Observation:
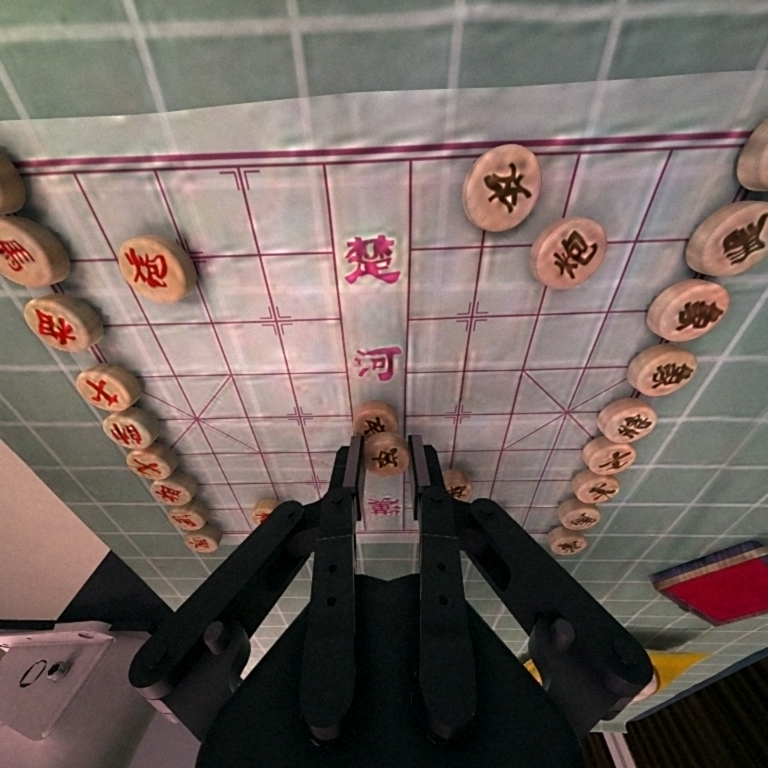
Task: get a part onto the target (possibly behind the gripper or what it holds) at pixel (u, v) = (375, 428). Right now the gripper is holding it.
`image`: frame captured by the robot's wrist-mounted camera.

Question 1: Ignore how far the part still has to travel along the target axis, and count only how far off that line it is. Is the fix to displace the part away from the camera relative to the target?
No
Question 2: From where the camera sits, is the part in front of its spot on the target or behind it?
behind
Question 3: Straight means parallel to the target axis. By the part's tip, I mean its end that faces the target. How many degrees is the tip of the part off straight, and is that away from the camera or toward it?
5°, away from the camera
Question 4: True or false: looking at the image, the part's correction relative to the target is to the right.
False
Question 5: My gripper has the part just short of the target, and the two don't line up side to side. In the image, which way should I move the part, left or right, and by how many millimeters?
Left, 6.4 mm
